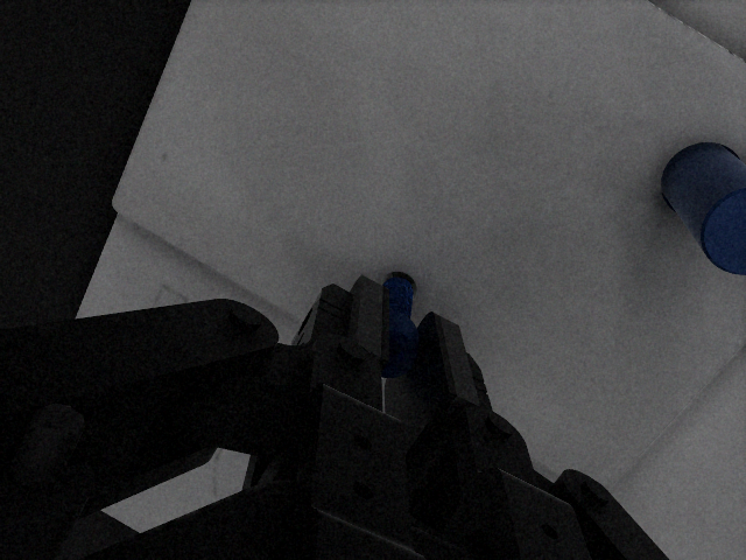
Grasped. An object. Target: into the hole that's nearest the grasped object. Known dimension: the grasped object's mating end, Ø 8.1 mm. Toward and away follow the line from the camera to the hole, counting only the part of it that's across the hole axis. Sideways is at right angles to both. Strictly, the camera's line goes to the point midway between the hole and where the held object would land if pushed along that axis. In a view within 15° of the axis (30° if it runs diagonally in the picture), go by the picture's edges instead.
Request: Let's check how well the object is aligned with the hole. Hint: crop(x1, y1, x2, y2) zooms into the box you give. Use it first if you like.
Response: crop(360, 250, 480, 370)
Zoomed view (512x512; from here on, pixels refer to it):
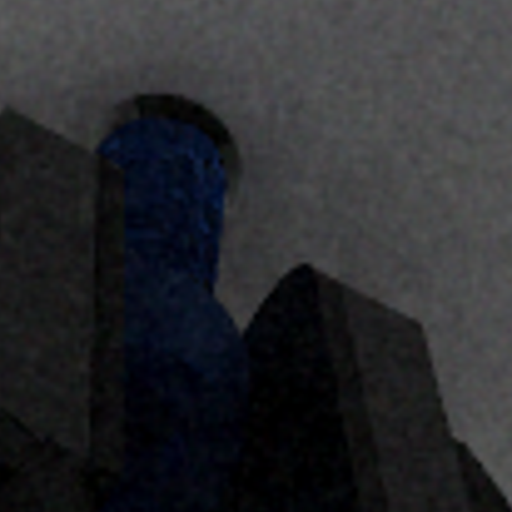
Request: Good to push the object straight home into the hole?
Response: Not yet. Tilt the object's rear end 6.8° to the left and 3.9° nearer to the camera, pivoting on its leading end. Then push it straight in.
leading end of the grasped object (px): (157, 178)
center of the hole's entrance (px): (162, 167)
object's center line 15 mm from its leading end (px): (136, 311)
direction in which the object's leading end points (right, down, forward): [0.10, -0.46, 0.88]
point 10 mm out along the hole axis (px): (133, 234)
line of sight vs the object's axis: 29.0°
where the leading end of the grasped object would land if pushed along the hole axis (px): (162, 167)
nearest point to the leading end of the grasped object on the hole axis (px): (158, 177)
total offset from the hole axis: 0 mm
